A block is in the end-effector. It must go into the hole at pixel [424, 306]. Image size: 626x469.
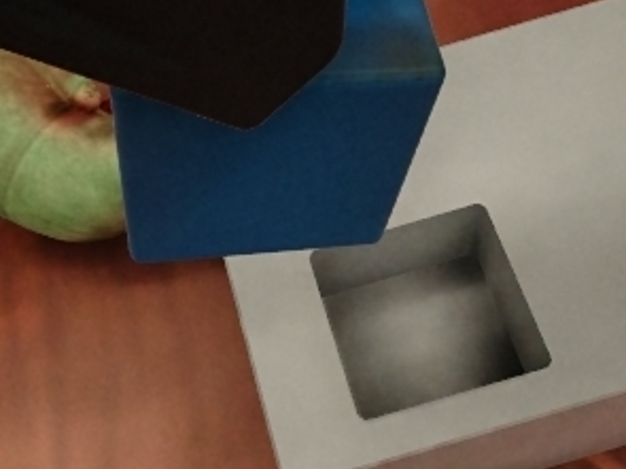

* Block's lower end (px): (243, 155)
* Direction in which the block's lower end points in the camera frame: [-0.12, 0.45, 0.89]
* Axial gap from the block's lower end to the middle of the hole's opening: 37 mm
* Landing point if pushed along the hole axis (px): (282, 282)
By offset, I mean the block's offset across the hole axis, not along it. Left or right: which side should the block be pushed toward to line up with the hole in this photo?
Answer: right
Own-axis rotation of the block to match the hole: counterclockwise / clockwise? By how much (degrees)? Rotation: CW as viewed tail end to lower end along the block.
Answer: 5° counterclockwise
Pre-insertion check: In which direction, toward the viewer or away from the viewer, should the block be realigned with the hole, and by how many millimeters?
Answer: Toward the viewer, 8 mm
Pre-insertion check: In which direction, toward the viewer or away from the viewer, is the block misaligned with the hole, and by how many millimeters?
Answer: Away from the viewer, 8 mm
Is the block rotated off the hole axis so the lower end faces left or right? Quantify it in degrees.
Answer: 14° left
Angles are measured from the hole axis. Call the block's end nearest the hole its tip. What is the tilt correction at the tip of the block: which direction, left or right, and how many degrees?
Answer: Right, 14°
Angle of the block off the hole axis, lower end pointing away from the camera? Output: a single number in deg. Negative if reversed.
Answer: -1
